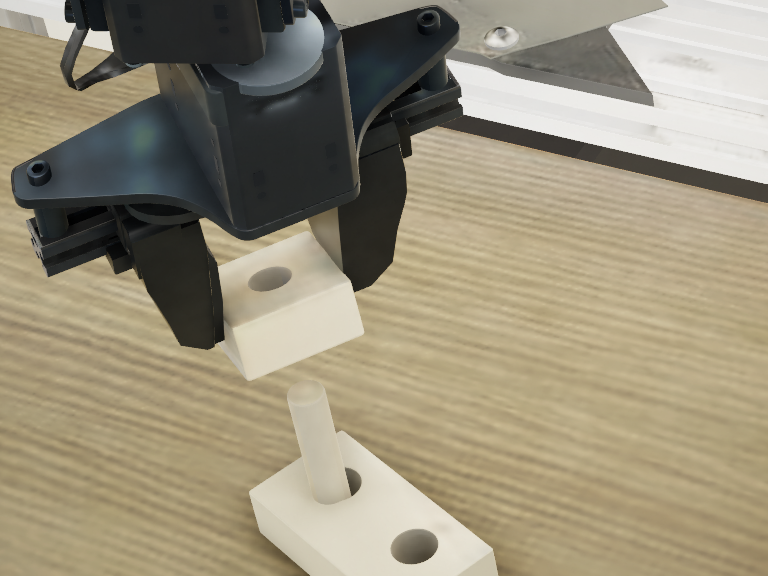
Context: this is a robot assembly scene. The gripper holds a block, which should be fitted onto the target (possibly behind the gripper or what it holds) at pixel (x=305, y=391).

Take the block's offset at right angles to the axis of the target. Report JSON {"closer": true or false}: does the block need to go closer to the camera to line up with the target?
{"closer": true}

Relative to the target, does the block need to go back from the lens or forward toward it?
Forward toward the lens, 4 mm.

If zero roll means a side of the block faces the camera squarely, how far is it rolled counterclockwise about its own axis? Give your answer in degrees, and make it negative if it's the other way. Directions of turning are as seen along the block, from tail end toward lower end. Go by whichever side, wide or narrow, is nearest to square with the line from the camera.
12.2

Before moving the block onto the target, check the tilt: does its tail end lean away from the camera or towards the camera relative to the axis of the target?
Away

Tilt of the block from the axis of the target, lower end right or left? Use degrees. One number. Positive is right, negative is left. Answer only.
1.4

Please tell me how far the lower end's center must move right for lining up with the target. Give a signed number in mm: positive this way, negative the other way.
1

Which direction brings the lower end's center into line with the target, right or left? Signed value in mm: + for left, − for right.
-1

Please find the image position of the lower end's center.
[285, 332]

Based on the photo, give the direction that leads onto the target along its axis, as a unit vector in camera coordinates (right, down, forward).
[0.17, 0.74, 0.66]

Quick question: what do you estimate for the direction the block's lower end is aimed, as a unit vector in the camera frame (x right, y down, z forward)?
[0.22, 0.83, 0.51]

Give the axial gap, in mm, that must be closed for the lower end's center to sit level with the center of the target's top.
16 mm

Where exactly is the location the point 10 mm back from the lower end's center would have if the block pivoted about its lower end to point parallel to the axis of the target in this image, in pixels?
[277, 300]

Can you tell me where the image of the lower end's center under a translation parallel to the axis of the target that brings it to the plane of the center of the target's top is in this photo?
[298, 382]

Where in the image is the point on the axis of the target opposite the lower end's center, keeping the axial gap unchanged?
[292, 341]
